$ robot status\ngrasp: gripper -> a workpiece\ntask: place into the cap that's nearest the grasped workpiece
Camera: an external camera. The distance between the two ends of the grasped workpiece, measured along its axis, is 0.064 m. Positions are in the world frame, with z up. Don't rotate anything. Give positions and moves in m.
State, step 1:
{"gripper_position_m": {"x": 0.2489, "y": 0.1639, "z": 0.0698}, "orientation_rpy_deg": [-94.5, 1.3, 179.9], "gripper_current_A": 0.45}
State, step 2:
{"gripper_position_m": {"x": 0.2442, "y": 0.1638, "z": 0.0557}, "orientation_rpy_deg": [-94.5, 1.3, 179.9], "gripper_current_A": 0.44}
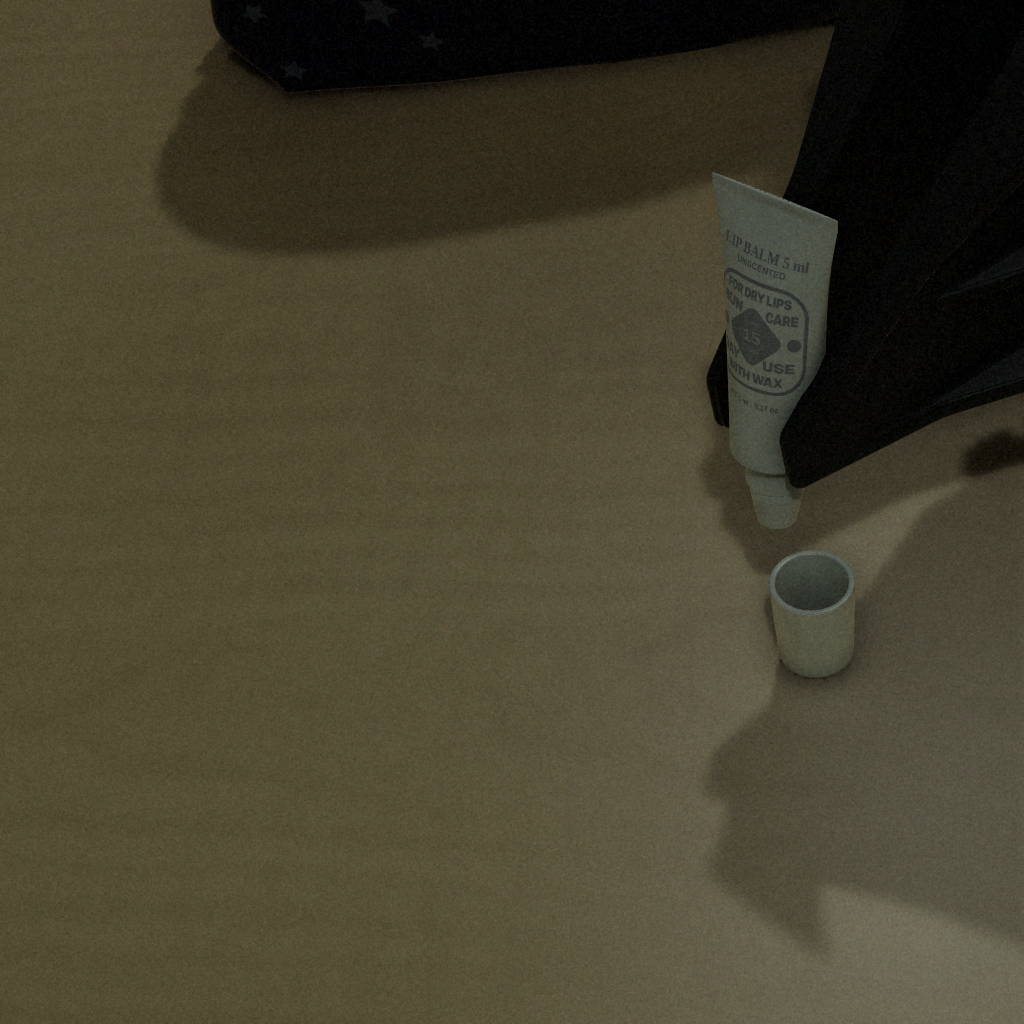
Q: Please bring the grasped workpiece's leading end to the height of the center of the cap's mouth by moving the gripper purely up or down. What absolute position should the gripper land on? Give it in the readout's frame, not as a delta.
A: {"x": 0.2442, "y": 0.1638, "z": 0.0410}
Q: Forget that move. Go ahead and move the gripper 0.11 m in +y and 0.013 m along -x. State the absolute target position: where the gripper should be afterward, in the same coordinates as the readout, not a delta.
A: {"x": 0.2312, "y": 0.2738, "z": 0.0557}
